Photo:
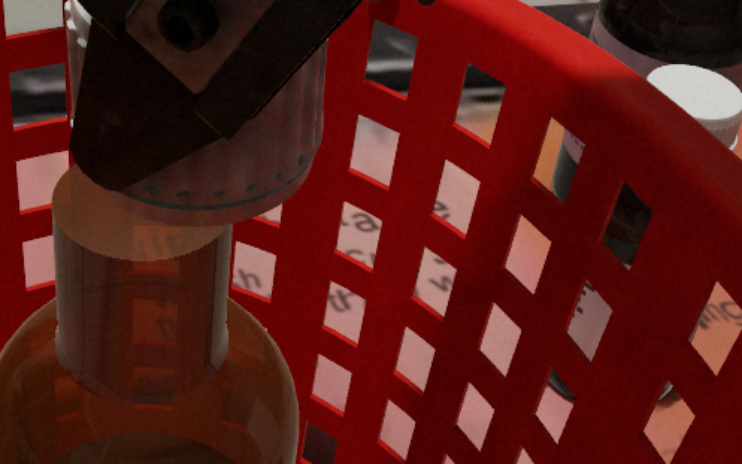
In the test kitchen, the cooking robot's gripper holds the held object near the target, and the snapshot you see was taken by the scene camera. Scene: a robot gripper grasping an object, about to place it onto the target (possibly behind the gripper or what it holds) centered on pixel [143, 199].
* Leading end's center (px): [198, 148]
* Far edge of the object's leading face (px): [198, 78]
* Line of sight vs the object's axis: 50 deg
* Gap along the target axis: 5.6 mm
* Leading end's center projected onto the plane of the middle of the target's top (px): [196, 182]
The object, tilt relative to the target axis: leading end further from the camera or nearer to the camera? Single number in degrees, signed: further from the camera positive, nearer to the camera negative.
3
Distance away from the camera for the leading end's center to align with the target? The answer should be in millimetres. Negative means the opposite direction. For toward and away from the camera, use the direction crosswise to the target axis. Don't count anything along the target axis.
-4.1
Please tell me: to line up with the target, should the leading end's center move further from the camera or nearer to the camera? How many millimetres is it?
4.1 mm nearer
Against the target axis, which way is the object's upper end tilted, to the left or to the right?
Left
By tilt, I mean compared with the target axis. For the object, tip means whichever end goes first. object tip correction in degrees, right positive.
-2
